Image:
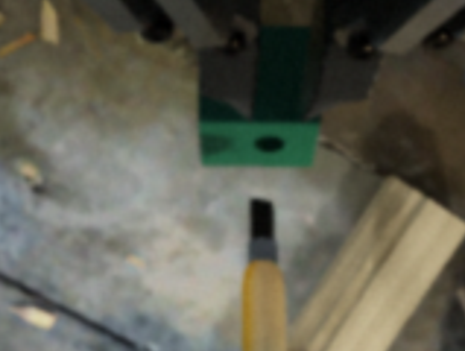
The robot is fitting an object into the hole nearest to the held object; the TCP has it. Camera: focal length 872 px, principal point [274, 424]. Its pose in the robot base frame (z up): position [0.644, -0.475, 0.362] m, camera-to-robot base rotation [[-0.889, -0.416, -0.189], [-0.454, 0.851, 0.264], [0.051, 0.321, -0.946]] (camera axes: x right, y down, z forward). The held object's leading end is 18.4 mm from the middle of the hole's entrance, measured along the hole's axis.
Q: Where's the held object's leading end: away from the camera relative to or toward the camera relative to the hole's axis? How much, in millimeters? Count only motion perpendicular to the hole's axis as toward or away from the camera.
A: toward, 2.4 mm
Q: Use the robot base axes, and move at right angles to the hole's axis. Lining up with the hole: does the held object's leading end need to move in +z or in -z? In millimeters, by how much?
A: -z, 2.0 mm
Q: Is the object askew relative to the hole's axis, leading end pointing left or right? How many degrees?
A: 0°
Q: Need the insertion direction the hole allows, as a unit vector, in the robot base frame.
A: [0.38, -0.78, -0.50]
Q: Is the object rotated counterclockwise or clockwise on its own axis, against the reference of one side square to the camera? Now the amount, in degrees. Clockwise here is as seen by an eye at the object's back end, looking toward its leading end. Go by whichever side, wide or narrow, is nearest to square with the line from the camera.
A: Hard to tell from this view: somewhere between 35° clockwise and 11° counterclockwise. A closer look or another angle would help.
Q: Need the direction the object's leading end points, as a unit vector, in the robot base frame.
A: [0.39, -0.77, -0.50]
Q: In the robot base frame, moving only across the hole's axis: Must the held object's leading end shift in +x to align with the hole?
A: no
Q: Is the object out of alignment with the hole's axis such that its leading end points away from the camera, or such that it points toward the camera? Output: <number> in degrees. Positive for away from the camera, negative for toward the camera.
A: 0
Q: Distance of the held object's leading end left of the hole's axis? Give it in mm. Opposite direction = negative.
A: 2.5
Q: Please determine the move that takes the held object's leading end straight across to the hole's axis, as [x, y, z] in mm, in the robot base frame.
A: [-2.9, -0.2, -2.0]
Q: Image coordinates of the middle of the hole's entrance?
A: [269, 144]
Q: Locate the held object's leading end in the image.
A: [261, 198]
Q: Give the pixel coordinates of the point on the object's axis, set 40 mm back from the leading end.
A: [263, 331]
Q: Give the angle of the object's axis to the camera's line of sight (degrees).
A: 64°
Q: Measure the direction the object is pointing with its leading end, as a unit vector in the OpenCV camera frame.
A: [-0.02, -0.98, 0.19]
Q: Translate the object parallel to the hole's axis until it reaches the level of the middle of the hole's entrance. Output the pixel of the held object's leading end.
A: [260, 140]
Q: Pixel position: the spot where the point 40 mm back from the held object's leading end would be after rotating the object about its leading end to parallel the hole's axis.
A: [263, 332]
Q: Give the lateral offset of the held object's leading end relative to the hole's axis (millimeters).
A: 3.5 mm
